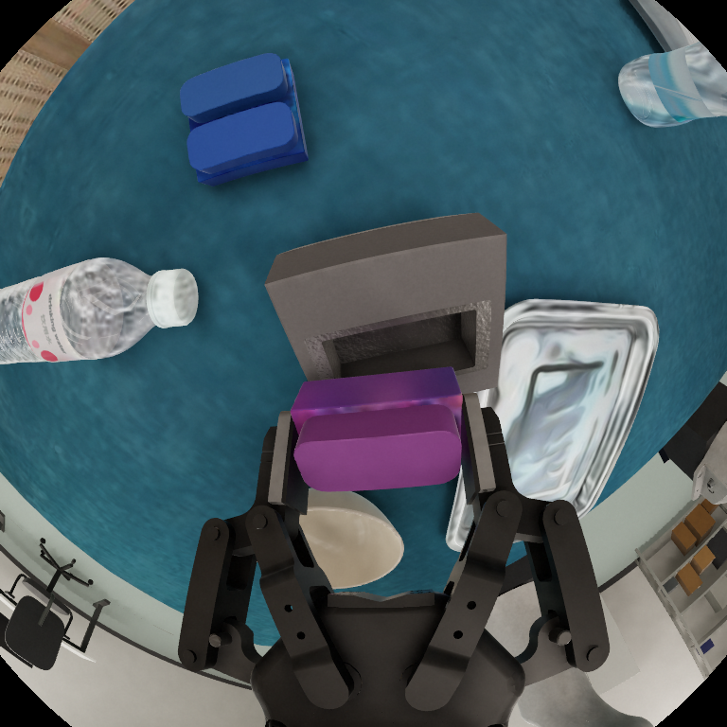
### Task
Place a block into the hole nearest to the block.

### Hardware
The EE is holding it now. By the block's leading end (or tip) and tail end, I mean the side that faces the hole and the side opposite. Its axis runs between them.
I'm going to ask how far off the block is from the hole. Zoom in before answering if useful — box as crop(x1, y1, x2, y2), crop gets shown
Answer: crop(230, 190, 620, 580)
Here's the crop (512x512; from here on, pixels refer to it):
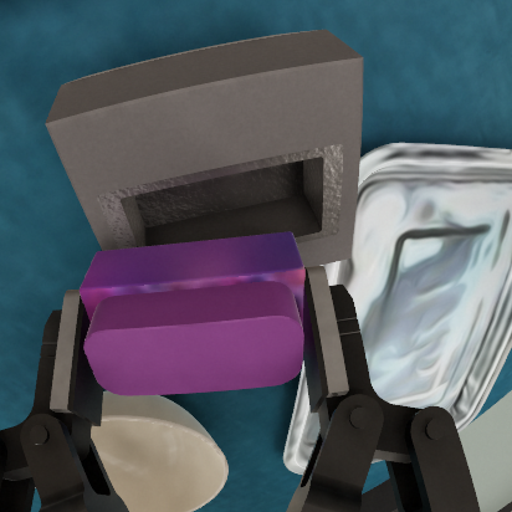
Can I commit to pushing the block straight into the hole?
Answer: No. Swing the block's tail end 4 degrees right and 15 degrees away from the camera, pivoting on its leading end. Turn it 4 degrees counterclockwise, as seen from its tail end. Move the block 14 mm right and 13 mm towards the camera. Then slide it straight in.
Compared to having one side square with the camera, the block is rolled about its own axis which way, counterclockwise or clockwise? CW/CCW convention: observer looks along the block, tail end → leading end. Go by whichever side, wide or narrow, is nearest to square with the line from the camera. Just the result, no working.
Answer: counterclockwise
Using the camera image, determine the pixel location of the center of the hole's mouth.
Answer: (229,216)
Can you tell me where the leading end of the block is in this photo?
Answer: (198,281)
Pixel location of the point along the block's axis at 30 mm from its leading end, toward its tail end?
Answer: (197,346)
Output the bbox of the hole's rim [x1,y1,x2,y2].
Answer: [119, 156, 323, 268]
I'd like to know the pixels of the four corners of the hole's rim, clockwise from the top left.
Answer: (119,198), (323,156), (322,232), (146,268)
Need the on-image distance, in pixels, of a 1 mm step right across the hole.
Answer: 3.1
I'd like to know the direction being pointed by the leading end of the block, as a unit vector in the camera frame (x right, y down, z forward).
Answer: [0.05, -0.47, 0.88]
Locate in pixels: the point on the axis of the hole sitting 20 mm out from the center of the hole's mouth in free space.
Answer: (240,261)
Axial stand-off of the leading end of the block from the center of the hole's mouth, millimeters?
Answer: 13 mm
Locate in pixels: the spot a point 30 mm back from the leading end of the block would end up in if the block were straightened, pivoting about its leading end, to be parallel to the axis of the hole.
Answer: (209,362)
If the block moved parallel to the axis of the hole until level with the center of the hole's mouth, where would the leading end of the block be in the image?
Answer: (193,252)
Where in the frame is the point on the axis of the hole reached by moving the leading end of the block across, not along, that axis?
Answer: (236,245)
